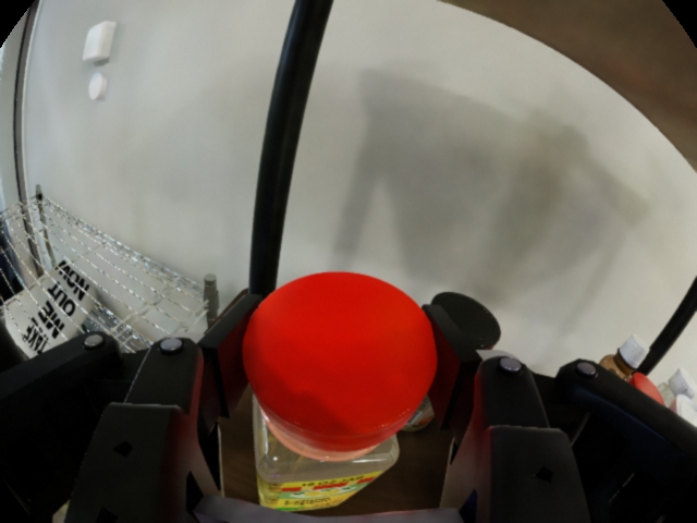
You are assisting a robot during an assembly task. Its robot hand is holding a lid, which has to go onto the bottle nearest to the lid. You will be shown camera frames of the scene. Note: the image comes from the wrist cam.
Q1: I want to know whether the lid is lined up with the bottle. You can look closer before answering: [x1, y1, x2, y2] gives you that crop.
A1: [200, 220, 480, 500]
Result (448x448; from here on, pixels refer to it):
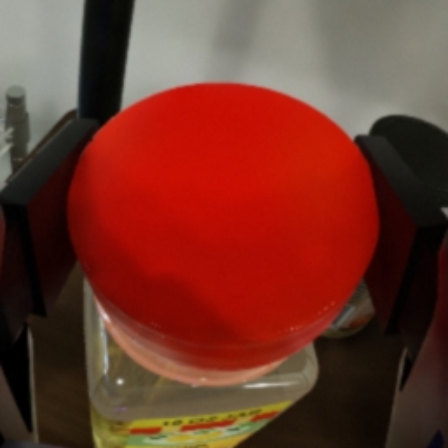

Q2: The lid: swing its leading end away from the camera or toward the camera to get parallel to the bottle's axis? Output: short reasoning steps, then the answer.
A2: Leading end at x=221, y=240
20 mm back along its center line: x=225, y=185
If it were straight, that would be at x=247, y=174
The difference has a component of 15.7 px toward the camera
At about 4.0 px/mm, that's 15.7 / 4.0 = 3.9 mm
Its top leans asin(3.9 / 20) = 11° that way, so its leading end points away from the camera
Final answer: Toward

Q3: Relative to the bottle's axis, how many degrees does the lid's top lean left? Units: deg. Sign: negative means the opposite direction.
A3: 8

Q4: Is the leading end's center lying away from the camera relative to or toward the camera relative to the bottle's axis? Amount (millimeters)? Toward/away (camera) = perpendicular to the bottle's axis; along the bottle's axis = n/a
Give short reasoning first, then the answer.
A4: Leading end at x=221, y=240, bottle at x=206, y=280
Gap along the axis ≈ 17.3 mm
Pushed straight on, it lands at x=205, y=282
Its miss has a component of 2.4 px toward the camera
Scale that way ≈ 3.51 px/mm
Offset = 2.4 / 3.51 = 0.7 mm
Final answer: Toward, 0.7 mm

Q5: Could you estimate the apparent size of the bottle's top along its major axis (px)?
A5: 223 px

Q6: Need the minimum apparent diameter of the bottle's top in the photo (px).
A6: 182 px

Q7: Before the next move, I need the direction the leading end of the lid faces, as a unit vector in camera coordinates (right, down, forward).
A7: [-0.05, 0.77, 0.64]

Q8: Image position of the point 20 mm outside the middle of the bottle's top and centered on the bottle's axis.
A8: x=225, y=230
